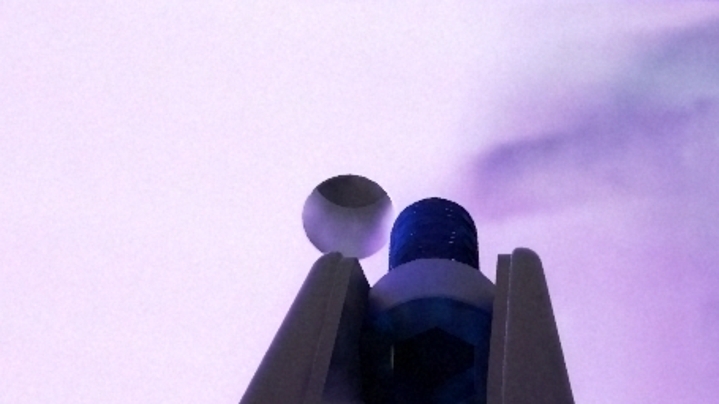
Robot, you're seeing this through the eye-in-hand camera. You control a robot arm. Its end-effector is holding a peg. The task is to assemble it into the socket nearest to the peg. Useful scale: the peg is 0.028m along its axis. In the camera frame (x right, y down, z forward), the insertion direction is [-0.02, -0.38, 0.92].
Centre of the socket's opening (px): x=349, y=218
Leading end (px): x=433, y=235
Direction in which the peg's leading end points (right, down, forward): [0.00, -0.36, 0.93]
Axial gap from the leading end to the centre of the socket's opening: 9.3 mm
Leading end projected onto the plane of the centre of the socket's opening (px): x=432, y=198
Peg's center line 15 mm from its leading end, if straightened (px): x=437, y=306
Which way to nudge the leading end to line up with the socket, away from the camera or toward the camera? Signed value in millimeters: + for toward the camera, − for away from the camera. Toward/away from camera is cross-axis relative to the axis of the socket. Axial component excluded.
-2.2
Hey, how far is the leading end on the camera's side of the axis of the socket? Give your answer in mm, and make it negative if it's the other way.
2.2
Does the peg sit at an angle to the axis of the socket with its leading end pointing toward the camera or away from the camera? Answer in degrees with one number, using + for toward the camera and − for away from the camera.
-1
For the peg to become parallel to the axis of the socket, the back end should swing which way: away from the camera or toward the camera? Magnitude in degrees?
1 deg away
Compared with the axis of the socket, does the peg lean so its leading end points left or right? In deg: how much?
1 deg right
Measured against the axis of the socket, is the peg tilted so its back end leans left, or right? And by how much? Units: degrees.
1 deg left
